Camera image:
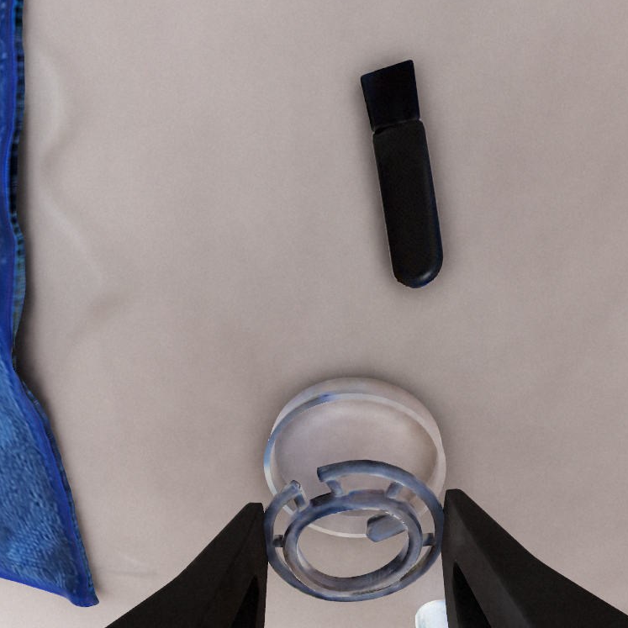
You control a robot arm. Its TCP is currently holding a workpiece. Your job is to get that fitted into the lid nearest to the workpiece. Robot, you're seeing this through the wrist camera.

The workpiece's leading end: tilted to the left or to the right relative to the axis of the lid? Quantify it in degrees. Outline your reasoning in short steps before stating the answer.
Leading end at (350, 534)
10 mm back along its center line: (350, 568)
If it were straight, that would be at (348, 568)
The difference has a component of 2.7 px to the right
At about 5.13 px/mm, that's 2.7 / 5.13 = 0.5 mm
Its back end leans asin(0.5 / 10) = 3° that way, so its leading end points to the left
=> left, 3°
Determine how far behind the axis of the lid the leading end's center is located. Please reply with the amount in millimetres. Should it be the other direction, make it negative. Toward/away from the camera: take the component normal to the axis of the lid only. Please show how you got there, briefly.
Leading end at (350, 534), lid at (354, 472)
Gap along the axis ≈ 30.1 mm
Pushed straight in, it lands at (355, 451)
Its miss has a component of 21.6 px toward the viewer
Scale that way ≈ 3.11 px/mm
Offset = 21.6 / 3.11 = 6.9 mm
=> -6.9
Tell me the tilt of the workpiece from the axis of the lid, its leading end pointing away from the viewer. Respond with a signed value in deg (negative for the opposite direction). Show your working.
If it were straight, the workpiece would be seen about 44° from end-on
It's seen about 43° from end-on
Its back end leans 44 - 43 = 1° toward the viewer, so its leading end points away from the viewer
=> 1
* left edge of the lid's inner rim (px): (269, 466)
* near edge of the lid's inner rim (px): (358, 398)
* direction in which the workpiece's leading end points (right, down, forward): [-0.01, -0.42, 0.91]
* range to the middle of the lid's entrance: 14.6 cm
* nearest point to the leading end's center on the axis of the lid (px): (349, 556)
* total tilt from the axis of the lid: 3°
